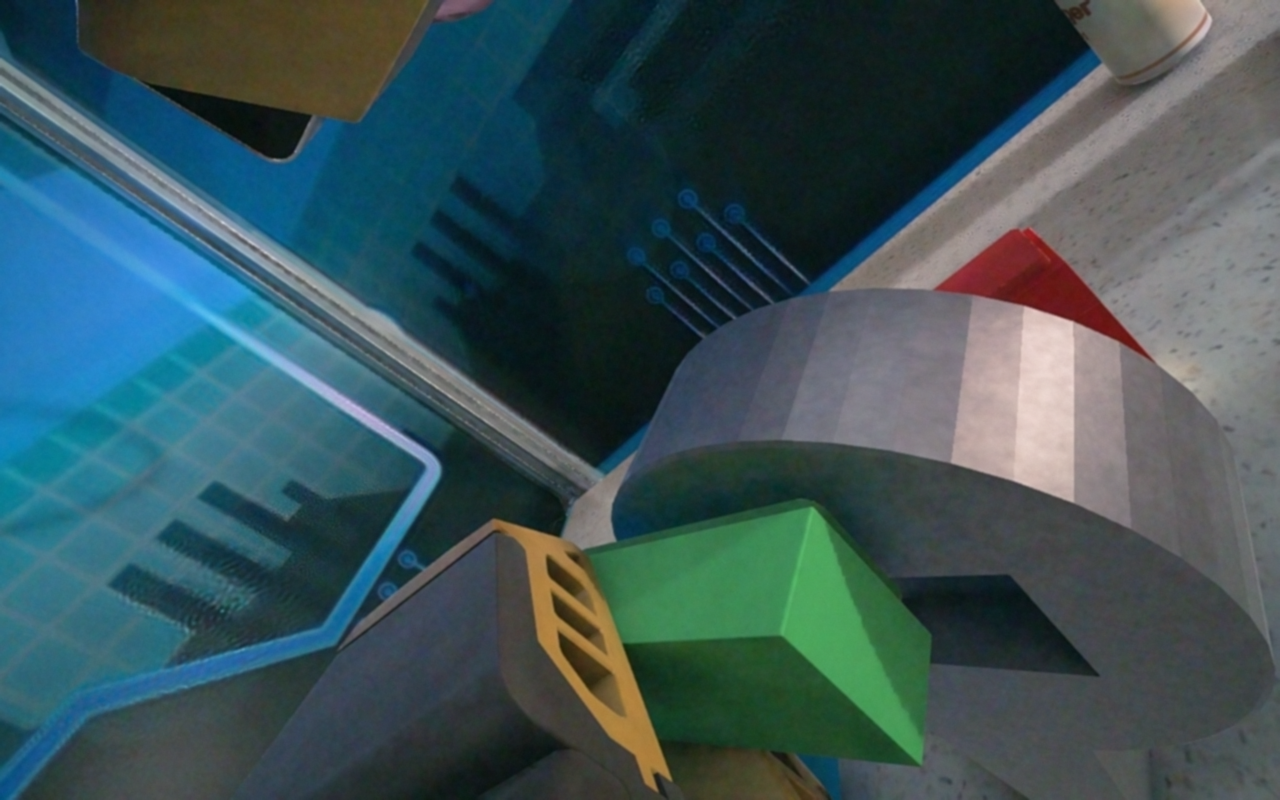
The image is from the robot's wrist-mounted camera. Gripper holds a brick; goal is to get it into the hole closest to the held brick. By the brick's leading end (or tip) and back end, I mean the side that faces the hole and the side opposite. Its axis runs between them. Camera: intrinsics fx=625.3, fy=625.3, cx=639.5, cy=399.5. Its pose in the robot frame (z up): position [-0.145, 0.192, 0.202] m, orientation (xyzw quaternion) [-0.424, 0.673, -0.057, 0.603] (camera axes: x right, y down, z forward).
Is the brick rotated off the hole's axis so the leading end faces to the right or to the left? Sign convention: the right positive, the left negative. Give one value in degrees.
-1

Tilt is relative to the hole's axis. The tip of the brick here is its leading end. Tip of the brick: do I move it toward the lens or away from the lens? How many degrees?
Toward the lens, 6°

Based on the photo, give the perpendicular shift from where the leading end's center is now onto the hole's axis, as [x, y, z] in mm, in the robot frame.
[-3.1, -5.8, -32.0]

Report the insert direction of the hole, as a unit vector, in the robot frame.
[0.88, -0.47, 0.00]

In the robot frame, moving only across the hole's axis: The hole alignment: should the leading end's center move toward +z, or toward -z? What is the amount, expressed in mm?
-z, 32.0 mm

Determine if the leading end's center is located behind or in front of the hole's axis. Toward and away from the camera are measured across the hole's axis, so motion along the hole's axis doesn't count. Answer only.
in front

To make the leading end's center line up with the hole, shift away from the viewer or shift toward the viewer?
away

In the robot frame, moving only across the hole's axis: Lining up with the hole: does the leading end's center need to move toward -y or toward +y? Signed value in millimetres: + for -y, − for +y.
5.8

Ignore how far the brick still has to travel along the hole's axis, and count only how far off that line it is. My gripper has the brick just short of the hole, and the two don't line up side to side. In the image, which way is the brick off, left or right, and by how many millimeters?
Left, 28.6 mm

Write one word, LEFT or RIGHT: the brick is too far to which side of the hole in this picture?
LEFT

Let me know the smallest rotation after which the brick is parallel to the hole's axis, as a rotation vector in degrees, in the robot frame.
[-2, -3, -6]

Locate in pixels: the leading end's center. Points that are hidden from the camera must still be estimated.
(720, 570)

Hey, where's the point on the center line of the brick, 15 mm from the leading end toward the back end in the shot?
(694, 646)

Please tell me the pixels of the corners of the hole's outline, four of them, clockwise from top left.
(701, 583), (1009, 574), (1101, 677), (788, 652)

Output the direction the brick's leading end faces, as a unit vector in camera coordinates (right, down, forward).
[0.37, -0.67, 0.64]

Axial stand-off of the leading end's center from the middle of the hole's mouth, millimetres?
6.3 mm

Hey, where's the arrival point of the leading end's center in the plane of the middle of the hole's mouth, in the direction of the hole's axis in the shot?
(730, 540)

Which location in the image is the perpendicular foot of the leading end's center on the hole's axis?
(865, 654)

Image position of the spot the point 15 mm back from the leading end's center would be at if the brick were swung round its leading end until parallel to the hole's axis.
(692, 649)
